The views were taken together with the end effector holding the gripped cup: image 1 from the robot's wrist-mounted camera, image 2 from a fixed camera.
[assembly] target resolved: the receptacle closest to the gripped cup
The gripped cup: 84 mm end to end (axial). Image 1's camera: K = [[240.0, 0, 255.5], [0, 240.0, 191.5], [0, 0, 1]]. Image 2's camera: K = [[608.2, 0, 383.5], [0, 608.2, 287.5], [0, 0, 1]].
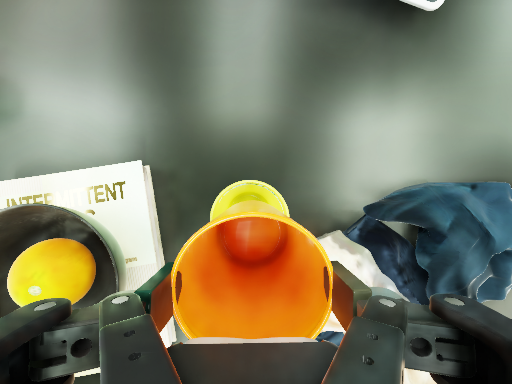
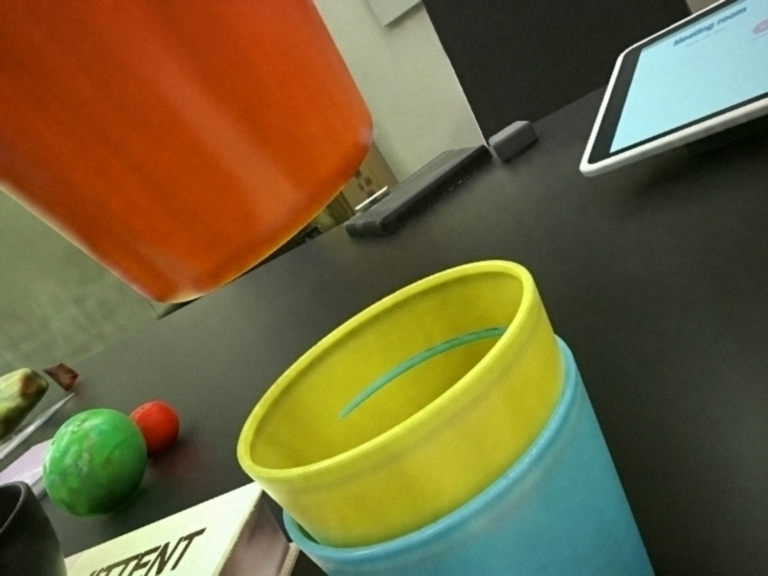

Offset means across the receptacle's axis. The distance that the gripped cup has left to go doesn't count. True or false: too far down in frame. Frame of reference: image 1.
True
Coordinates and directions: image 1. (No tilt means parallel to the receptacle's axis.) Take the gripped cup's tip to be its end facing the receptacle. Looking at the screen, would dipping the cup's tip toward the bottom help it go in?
Yes
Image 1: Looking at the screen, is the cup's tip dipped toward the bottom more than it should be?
No
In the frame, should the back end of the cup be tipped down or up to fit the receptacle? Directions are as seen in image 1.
up
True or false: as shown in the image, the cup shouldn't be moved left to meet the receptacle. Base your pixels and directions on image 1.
False
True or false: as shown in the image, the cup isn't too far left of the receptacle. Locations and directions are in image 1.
True
